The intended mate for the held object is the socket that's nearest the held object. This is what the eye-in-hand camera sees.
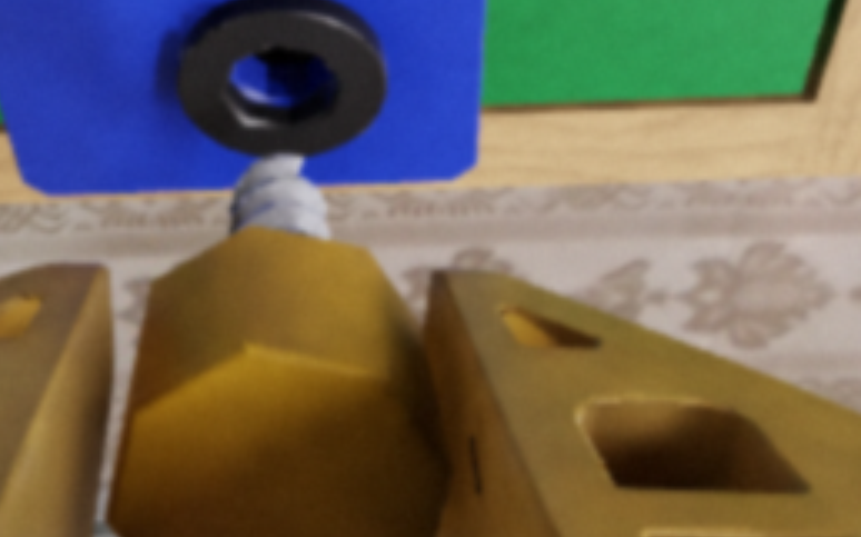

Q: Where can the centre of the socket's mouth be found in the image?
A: (281, 90)

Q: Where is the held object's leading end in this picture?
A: (278, 190)

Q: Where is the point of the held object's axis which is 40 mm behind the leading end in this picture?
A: (278, 453)

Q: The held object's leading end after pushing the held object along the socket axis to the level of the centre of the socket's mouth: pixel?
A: (278, 126)

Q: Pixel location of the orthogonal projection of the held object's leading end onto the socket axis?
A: (282, 154)

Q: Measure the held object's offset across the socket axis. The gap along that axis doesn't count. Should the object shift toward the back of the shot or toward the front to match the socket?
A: Toward the front

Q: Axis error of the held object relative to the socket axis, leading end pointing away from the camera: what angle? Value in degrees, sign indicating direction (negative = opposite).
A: 22

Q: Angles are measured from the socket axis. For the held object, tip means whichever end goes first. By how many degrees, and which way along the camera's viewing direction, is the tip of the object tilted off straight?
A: 22° away from the camera

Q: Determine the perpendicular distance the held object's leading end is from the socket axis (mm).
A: 6 mm
